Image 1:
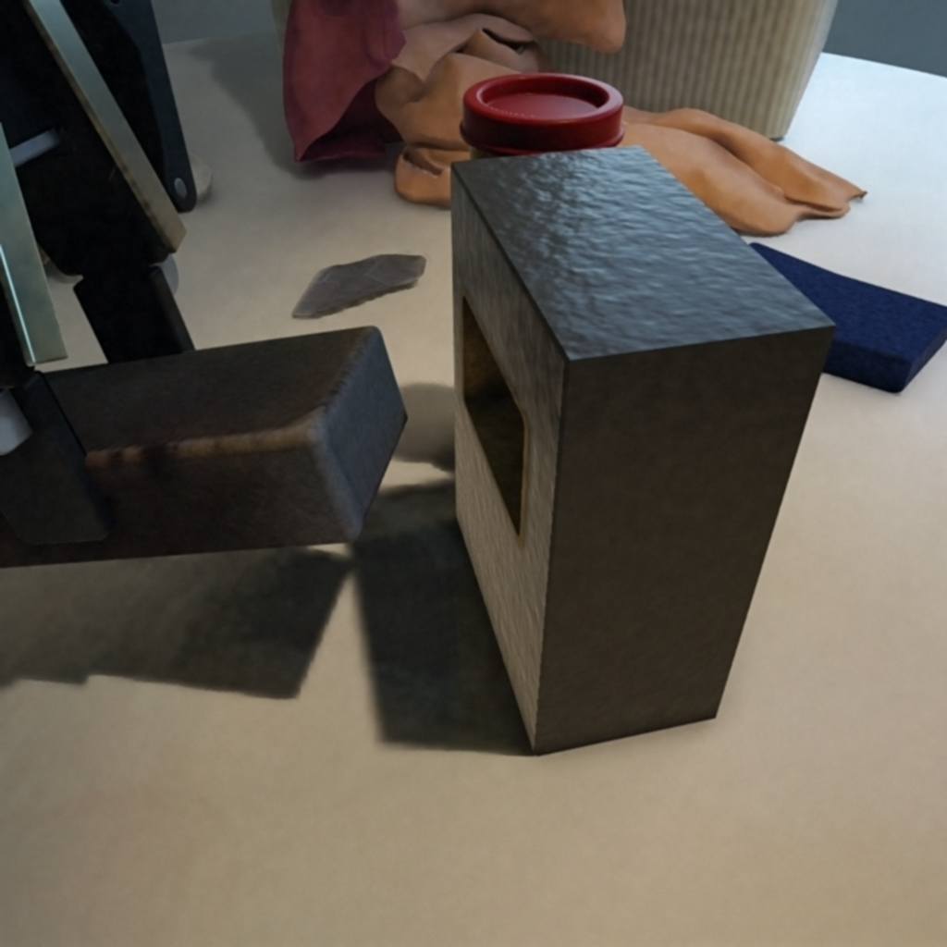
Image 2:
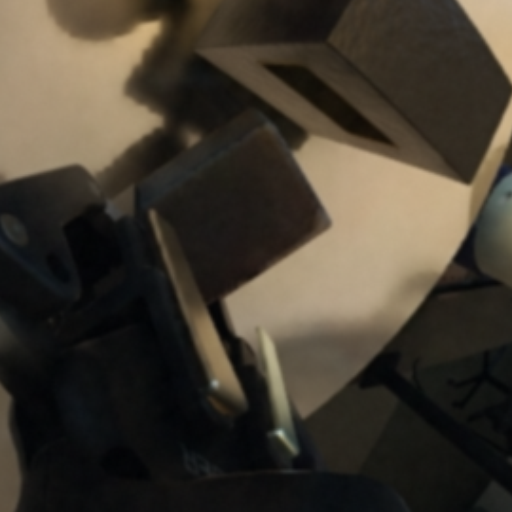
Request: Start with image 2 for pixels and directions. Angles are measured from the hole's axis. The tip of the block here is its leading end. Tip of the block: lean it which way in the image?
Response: Left
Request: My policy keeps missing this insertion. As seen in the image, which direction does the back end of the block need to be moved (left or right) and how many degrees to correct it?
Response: Right, 26 degrees
